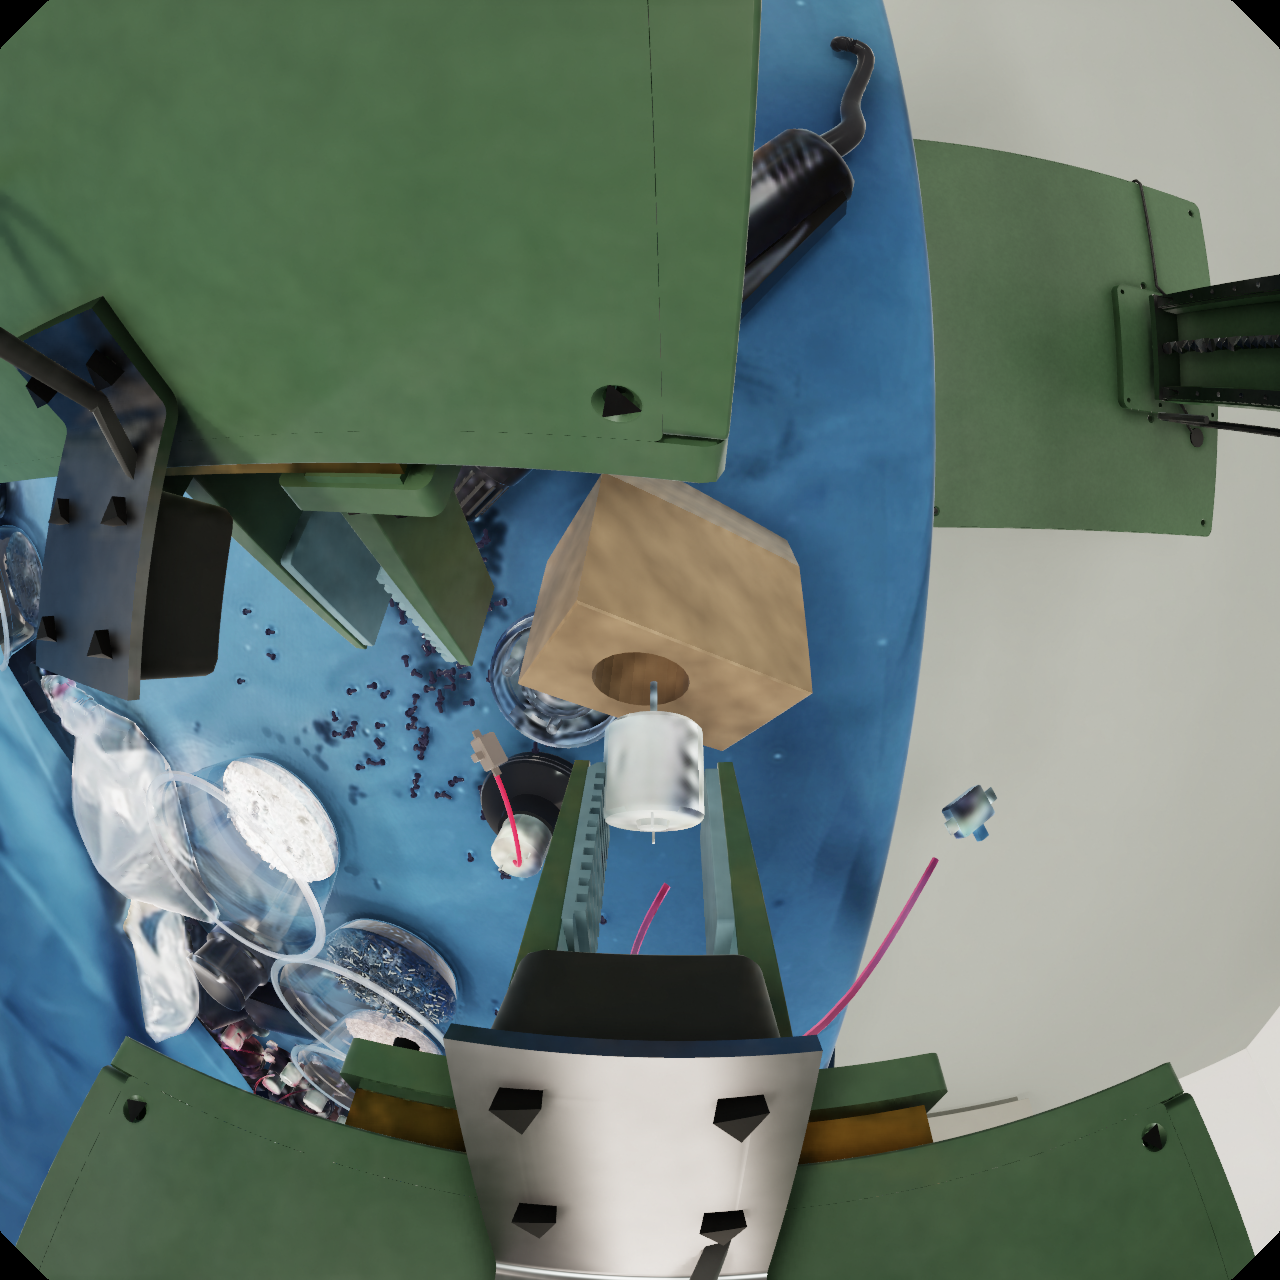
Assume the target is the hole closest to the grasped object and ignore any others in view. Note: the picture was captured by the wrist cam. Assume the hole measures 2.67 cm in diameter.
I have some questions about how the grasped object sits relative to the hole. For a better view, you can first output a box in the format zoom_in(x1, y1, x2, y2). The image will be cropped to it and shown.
zoom_in(460, 600, 900, 1040)
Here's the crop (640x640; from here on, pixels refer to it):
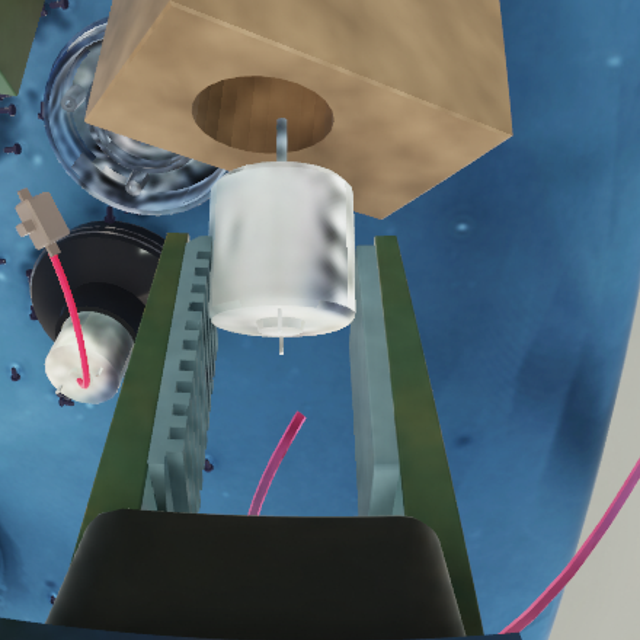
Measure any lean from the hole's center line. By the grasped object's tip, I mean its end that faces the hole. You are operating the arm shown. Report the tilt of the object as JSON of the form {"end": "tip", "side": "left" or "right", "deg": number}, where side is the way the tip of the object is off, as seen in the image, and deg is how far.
{"end": "tip", "side": "left", "deg": 4}
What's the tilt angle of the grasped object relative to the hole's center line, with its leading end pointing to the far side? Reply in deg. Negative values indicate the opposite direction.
-6
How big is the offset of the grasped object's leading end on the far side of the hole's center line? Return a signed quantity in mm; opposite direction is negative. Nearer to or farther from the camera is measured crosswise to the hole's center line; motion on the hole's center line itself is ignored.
-8.2
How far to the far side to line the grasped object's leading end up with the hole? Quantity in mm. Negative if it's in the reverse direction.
8.2
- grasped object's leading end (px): [282, 120]
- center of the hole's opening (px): [262, 117]
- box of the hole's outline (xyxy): [191, 75, 334, 153]
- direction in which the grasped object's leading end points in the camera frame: [0.02, -0.86, 0.51]
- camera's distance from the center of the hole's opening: 16.3 cm
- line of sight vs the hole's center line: 58°
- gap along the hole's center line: 5.5 mm
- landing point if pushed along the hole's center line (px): [284, 94]
